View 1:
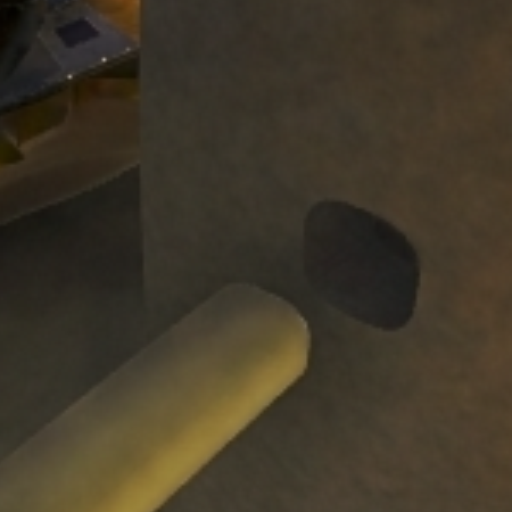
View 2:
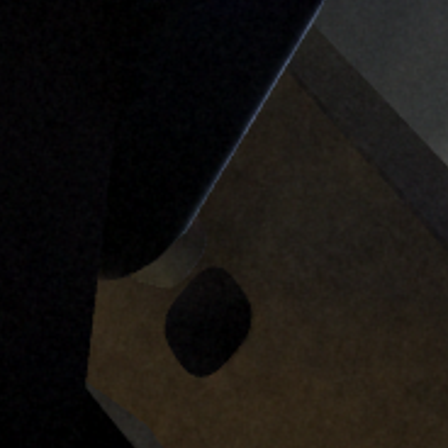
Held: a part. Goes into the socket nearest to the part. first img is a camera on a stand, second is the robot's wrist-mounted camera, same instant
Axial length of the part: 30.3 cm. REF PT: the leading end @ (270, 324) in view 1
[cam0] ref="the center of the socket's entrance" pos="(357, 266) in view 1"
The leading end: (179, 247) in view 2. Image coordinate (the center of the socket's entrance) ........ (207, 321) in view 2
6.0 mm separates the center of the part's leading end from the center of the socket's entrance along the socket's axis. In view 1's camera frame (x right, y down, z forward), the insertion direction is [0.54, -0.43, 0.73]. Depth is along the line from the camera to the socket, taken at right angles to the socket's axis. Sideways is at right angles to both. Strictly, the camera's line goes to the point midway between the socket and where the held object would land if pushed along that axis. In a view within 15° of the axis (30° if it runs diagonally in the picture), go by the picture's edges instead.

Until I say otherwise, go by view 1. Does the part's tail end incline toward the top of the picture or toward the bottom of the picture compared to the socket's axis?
down
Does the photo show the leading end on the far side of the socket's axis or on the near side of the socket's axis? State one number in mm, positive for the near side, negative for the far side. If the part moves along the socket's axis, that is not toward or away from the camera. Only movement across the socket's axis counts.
-8.5
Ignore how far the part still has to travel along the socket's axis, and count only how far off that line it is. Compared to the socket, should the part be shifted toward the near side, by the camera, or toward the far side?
Toward the near side, 8.5 mm.
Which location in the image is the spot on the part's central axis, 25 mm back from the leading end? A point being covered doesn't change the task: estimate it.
(89, 480)
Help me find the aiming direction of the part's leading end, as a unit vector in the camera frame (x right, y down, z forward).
[0.50, -0.50, 0.71]
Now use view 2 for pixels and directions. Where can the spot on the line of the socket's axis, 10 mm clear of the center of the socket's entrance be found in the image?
(158, 306)
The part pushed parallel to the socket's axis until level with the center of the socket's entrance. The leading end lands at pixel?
(207, 257)
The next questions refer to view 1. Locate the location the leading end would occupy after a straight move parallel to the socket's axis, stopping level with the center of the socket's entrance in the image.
(308, 298)
